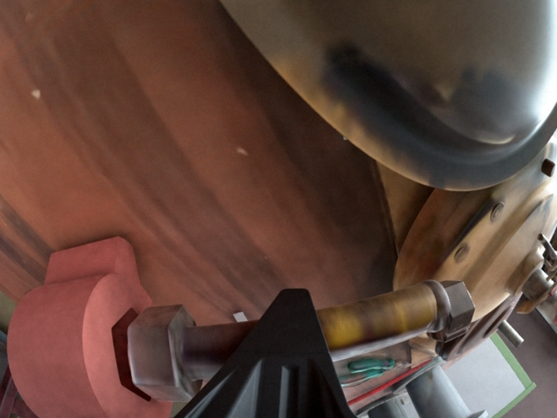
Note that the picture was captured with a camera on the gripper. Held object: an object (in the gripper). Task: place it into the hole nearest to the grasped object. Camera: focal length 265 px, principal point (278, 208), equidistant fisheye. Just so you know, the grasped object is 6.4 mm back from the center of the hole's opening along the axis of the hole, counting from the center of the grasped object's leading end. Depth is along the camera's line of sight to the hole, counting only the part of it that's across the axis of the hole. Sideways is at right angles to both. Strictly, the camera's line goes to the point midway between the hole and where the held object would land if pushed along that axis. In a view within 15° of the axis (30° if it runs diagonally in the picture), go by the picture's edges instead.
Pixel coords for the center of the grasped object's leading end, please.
(149, 354)

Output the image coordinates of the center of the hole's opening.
(138, 354)

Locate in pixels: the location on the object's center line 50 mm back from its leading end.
(263, 346)

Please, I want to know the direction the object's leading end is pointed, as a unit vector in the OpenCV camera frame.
[-0.99, 0.15, -0.07]

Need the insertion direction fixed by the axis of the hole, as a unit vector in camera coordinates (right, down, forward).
[-0.97, 0.23, -0.12]

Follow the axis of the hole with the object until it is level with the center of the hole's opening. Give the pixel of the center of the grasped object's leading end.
(136, 355)

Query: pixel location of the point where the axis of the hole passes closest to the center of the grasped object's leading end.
(150, 353)

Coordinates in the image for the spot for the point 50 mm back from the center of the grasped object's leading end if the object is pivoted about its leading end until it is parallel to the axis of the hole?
(260, 335)

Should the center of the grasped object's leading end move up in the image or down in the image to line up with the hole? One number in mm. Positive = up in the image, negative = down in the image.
0.1

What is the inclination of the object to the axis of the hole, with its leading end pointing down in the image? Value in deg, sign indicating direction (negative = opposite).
-6

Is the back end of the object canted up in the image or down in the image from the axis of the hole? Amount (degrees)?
Down, 6°

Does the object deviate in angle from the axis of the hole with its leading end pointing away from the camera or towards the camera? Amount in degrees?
0°

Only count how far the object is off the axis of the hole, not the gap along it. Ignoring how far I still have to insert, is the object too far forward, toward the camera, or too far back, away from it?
It's too far forward.
